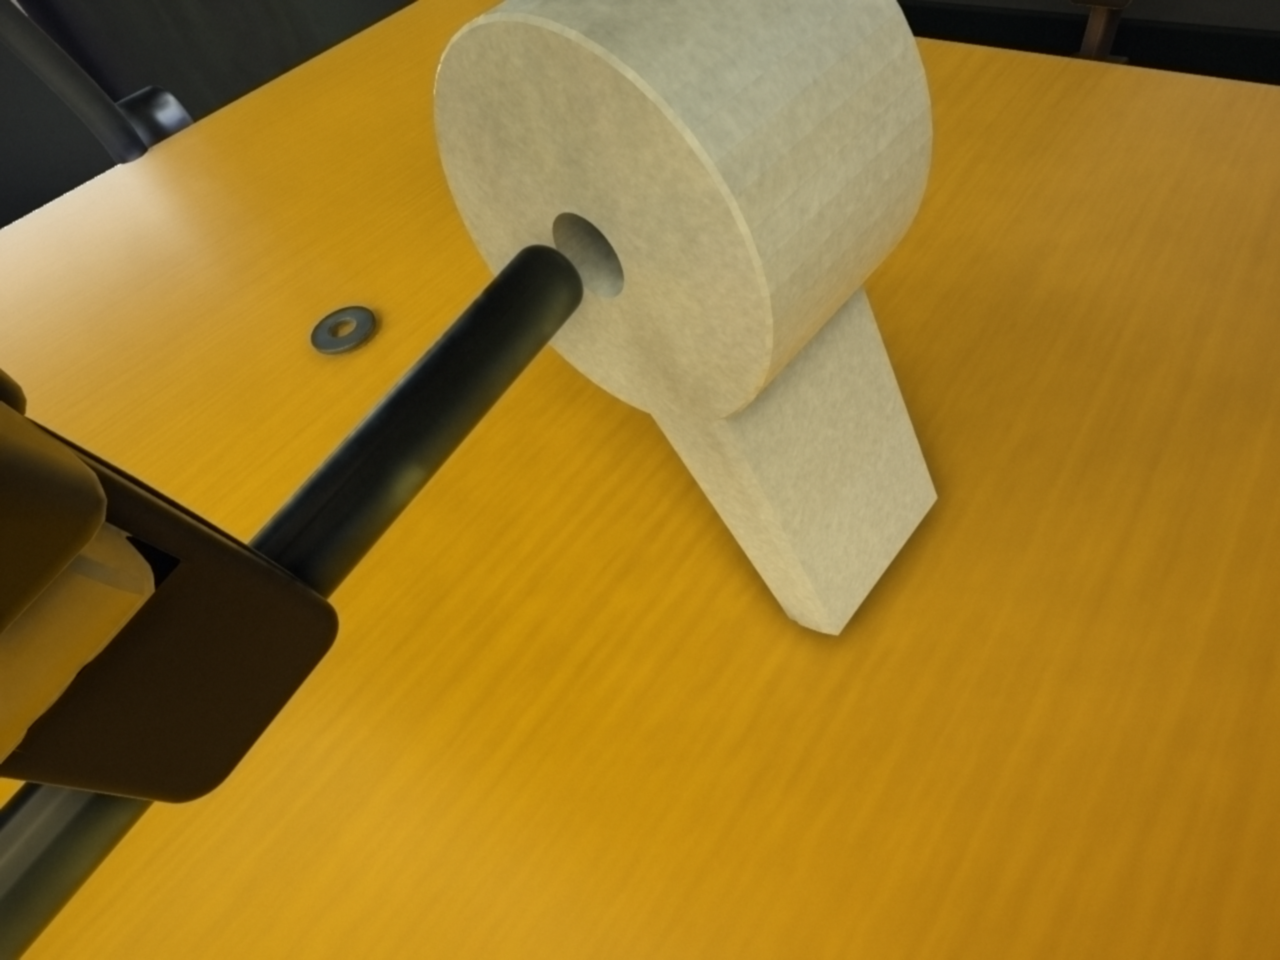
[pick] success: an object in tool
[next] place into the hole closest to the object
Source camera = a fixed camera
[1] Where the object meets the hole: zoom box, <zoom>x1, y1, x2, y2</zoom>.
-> <zoom>270, 140, 630, 500</zoom>
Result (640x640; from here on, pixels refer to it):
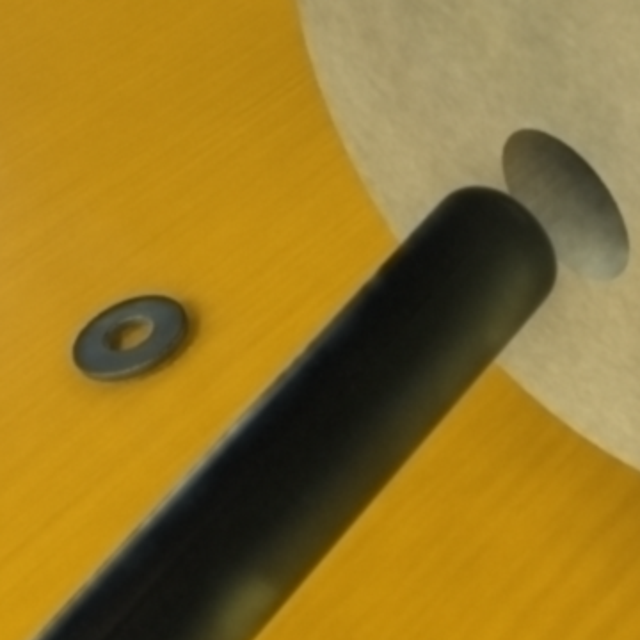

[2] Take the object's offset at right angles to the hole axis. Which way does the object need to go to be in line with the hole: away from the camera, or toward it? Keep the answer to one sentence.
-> It needs to go away from the camera.

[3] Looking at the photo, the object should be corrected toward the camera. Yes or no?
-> No

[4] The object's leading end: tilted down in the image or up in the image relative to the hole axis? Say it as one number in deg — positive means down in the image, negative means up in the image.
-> -8

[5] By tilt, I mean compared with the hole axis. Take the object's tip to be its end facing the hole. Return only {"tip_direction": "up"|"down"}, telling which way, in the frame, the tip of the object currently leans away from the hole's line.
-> {"tip_direction": "up"}
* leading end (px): [518, 224]
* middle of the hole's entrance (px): [564, 207]
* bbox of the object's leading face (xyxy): [467, 172, 569, 273]
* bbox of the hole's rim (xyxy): [501, 128, 629, 281]
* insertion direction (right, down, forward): [0.64, -0.67, 0.37]
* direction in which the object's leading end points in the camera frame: [0.56, -0.76, 0.33]
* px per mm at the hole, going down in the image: 13.7
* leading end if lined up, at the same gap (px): [515, 248]
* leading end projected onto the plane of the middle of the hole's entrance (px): [569, 183]
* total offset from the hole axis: 2.9 mm
